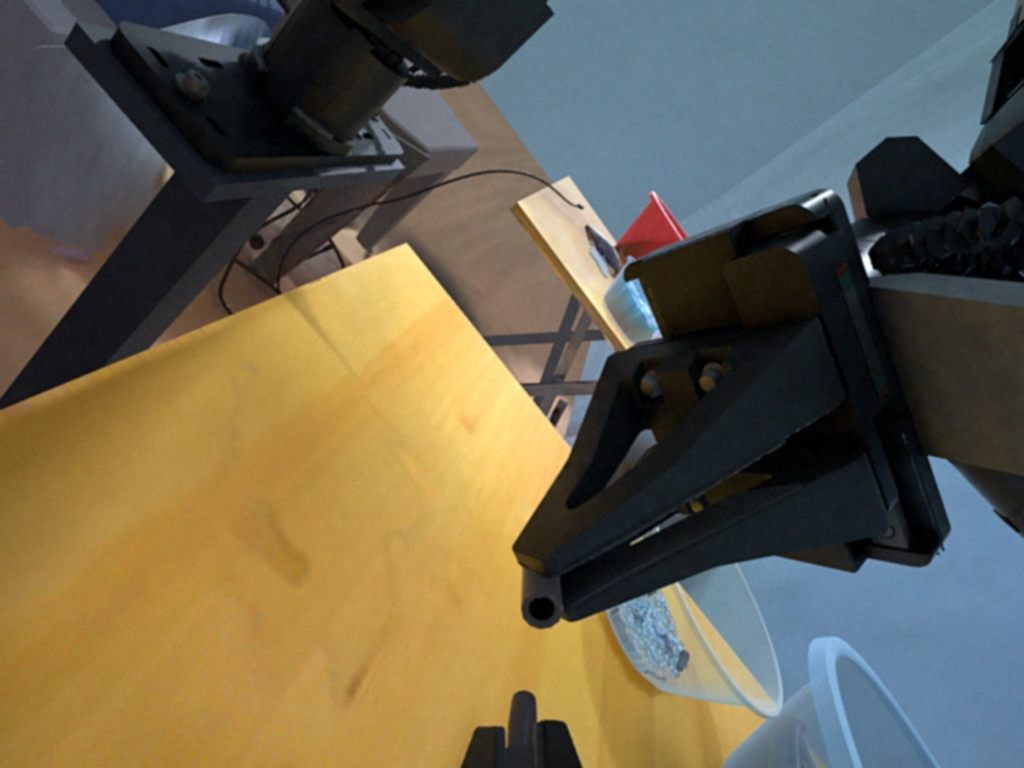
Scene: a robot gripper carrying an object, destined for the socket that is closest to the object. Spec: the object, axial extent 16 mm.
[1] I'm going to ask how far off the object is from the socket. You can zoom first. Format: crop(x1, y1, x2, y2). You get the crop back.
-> crop(420, 538, 650, 768)
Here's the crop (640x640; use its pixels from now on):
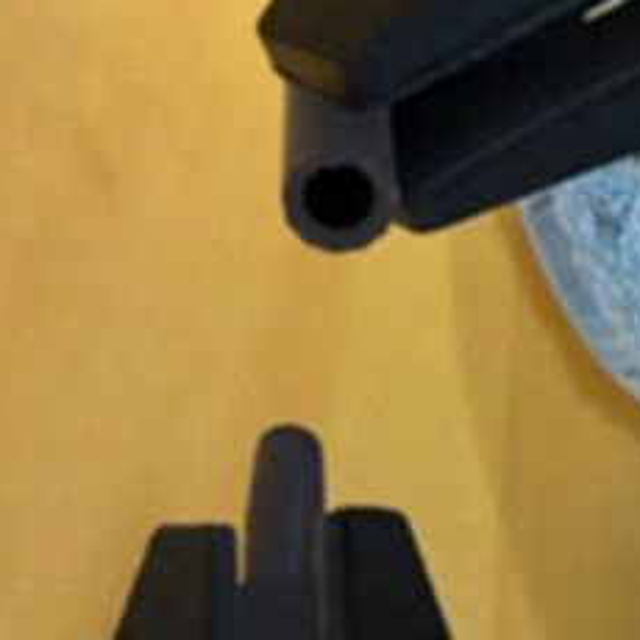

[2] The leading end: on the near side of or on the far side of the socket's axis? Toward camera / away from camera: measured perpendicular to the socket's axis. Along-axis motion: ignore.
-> far side

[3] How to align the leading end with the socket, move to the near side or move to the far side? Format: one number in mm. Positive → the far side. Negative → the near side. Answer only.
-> -8.8

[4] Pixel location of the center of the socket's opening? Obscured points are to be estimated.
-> (339, 201)

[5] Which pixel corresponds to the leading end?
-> (289, 453)

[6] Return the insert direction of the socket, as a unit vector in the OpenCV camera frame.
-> [0.05, -0.19, 0.98]

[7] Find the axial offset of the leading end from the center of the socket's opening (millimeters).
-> 14.5 mm

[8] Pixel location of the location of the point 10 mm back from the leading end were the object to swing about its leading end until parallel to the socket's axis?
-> (284, 581)

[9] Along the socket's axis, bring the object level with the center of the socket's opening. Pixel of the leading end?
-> (295, 306)
